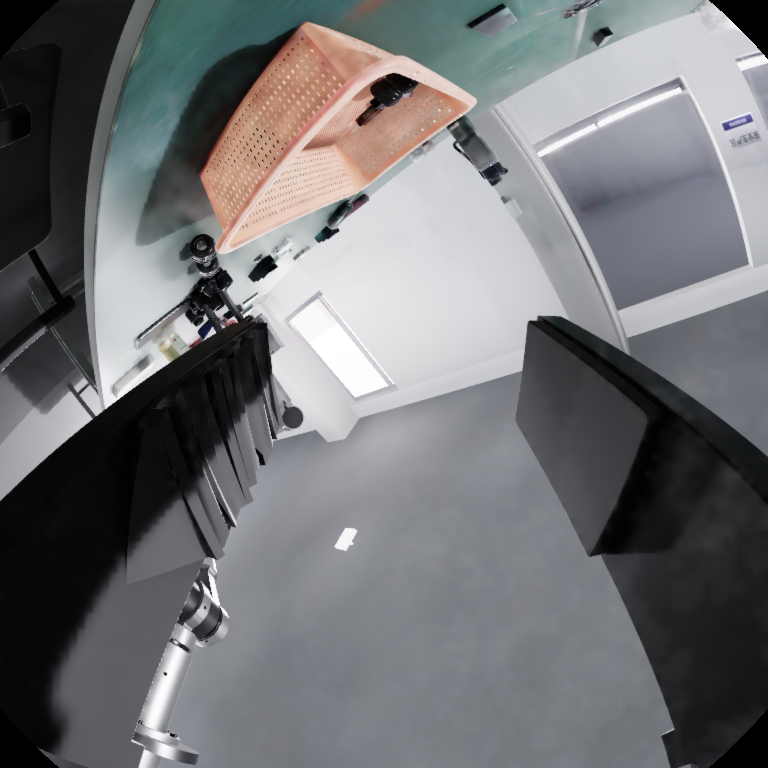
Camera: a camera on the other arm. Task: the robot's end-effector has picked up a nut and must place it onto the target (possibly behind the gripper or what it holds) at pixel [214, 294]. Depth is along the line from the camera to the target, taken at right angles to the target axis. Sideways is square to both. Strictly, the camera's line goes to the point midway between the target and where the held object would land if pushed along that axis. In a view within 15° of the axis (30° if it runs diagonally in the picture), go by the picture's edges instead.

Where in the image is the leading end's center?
[213, 297]

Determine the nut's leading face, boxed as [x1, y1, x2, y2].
[206, 292, 221, 302]

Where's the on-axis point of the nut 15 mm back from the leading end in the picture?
[217, 303]

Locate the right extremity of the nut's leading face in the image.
[221, 292]

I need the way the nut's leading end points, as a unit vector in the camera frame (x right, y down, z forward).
[-0.55, -0.81, -0.20]

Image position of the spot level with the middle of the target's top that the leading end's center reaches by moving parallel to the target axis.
[212, 295]

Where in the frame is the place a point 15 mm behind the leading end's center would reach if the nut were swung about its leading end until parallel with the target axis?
[218, 302]
